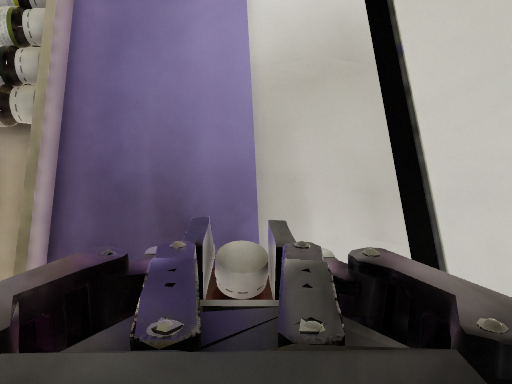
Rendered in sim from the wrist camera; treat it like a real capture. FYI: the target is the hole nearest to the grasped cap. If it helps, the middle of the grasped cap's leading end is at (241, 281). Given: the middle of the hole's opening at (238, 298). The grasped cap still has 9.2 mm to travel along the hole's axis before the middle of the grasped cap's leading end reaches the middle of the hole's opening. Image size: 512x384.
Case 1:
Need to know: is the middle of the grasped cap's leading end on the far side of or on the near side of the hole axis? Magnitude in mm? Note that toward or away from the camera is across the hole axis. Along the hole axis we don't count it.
far side, 0.6 mm
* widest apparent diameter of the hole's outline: 54 px
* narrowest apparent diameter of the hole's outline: 40 px
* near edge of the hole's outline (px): (237, 319)
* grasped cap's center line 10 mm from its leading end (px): (242, 262)
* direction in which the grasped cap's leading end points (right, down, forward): [-0.04, 0.86, 0.51]
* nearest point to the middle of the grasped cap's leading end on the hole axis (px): (238, 282)
